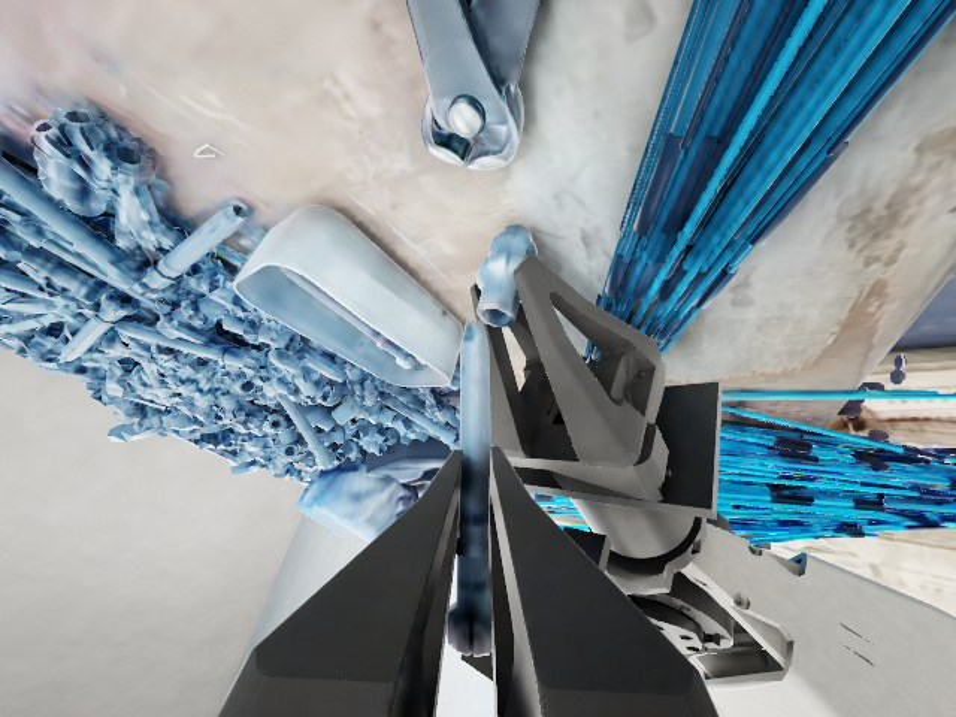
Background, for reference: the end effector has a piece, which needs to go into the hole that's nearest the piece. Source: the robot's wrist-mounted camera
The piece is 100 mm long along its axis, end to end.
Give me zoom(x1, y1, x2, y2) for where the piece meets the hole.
zoom(390, 250, 560, 420)
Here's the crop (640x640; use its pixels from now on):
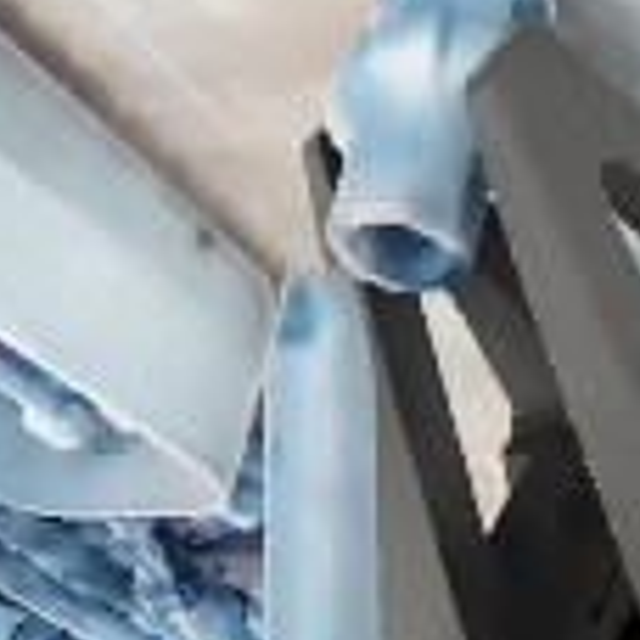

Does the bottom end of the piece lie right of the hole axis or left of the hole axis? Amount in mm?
left, 7.0 mm

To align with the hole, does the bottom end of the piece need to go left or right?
right

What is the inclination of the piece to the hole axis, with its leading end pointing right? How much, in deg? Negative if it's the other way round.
-15

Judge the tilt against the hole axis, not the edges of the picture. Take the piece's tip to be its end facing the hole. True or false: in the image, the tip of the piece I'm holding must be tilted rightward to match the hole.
True

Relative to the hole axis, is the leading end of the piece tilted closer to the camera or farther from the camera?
closer

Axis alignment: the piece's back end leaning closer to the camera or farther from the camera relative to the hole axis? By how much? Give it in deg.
farther, 9°

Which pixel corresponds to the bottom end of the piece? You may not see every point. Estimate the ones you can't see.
(318, 279)

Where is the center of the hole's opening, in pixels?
(397, 253)

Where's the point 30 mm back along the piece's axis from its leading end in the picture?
(321, 579)

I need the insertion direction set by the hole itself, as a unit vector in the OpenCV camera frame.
[0.23, -0.87, 0.43]

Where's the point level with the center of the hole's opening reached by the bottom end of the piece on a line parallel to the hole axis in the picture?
(330, 238)

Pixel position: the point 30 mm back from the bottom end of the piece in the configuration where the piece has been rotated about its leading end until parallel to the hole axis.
(240, 557)

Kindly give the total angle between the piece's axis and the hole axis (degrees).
17°
